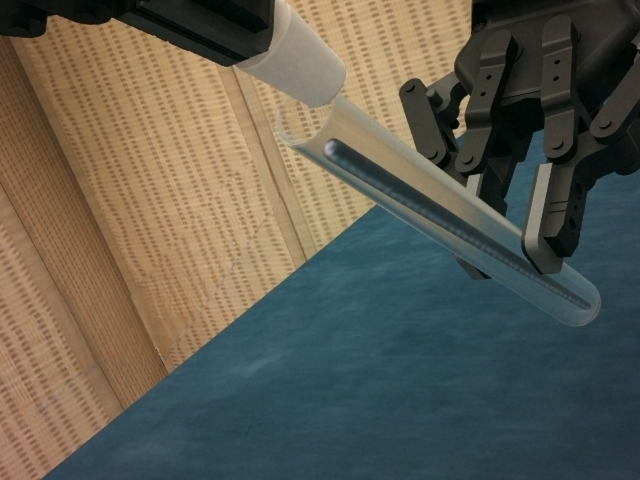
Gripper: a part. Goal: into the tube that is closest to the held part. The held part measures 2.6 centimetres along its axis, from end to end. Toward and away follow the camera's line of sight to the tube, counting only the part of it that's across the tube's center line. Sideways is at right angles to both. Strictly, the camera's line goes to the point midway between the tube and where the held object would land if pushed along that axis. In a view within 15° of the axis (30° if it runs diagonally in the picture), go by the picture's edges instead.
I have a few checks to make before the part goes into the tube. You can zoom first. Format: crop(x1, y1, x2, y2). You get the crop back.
crop(210, 0, 450, 240)
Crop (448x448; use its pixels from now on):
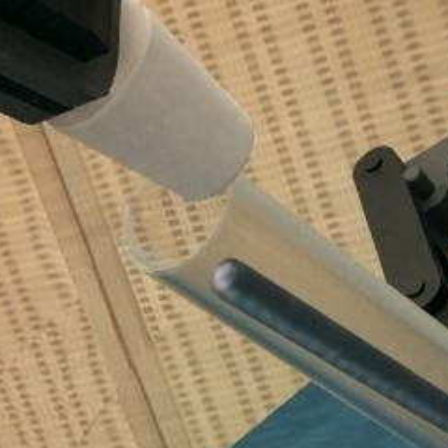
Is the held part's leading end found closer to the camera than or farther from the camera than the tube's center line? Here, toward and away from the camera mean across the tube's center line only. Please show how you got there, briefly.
Leading end at [217, 157], tube at [173, 209]
Gap along the axis ≈ 5.4 mm
Pushed straight in, it lands at [238, 174]
Its miss has a component of 32.0 px closer to the camera
Scale that way ≈ 4.56 px/mm
Offset = 32.0 / 4.56 = 7.0 mm
=> Closer
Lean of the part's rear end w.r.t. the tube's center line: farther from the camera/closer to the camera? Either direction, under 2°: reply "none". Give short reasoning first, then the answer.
If it were straight, the part would be seen about 47° from end-on
It's seen about 56° from end-on
Its rear end leans 56 - 47 = 9° farther from the camera, so its leading end points closer to the camera
=> Farther
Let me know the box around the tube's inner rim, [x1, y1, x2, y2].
[125, 154, 223, 266]
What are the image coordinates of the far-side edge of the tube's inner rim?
[141, 184]
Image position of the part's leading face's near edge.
[242, 175]
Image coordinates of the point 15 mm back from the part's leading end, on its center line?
[146, 104]
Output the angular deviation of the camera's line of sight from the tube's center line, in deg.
48
